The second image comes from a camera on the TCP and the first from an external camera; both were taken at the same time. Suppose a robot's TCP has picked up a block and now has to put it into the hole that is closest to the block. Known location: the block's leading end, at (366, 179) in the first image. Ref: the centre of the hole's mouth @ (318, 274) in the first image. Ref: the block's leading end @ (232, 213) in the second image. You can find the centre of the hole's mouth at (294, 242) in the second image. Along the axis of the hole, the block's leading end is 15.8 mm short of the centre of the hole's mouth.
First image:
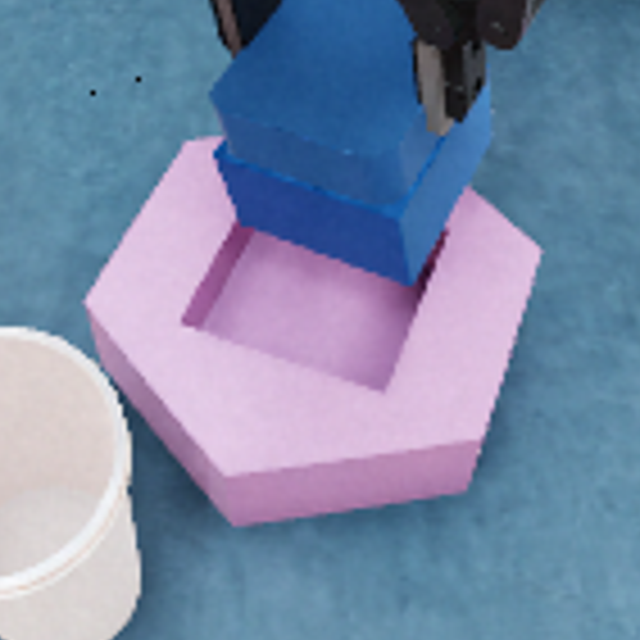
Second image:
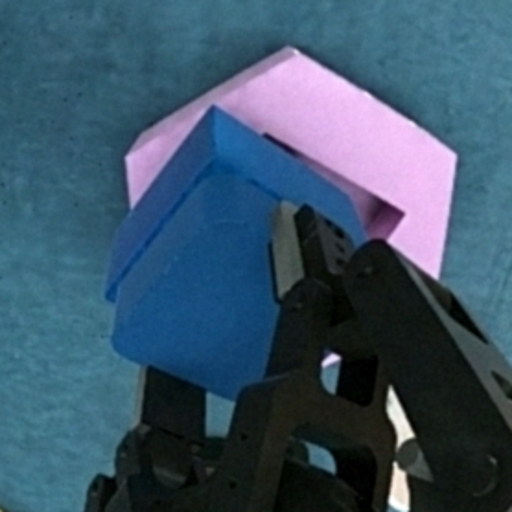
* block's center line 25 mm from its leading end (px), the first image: (356, 133)
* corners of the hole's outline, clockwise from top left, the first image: (263, 171), (449, 229), (385, 394), (177, 323)
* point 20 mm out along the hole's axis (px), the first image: (320, 236)
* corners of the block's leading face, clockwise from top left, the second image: (212, 102), (351, 196), (247, 300), (115, 232)
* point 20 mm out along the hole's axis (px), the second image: (299, 264)
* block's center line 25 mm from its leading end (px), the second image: (235, 254)
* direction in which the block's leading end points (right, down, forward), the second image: [-0.07, -0.63, 0.77]
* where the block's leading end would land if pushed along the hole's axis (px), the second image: (232, 199)
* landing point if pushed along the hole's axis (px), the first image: (364, 209)

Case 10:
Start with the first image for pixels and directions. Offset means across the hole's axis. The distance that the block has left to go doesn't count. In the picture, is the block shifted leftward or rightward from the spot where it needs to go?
It's shifted rightward.

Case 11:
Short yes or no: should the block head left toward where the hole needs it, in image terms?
Yes

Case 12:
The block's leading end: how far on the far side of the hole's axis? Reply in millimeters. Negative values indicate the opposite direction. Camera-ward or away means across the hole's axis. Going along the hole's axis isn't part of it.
+29.6

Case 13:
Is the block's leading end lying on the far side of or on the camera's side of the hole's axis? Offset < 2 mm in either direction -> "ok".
far side

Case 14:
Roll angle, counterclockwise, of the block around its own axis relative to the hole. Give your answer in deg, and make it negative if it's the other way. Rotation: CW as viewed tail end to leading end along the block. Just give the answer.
-7.8

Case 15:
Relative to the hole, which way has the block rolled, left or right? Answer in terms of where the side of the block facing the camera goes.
left

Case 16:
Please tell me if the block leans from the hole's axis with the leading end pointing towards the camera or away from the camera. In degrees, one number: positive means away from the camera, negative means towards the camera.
+5.5

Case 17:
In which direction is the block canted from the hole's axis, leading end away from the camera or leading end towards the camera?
away

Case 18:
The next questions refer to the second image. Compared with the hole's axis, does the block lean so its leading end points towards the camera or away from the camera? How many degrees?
12.0° towards

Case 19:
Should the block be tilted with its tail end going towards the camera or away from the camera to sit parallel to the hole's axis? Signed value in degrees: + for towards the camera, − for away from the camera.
+12.0
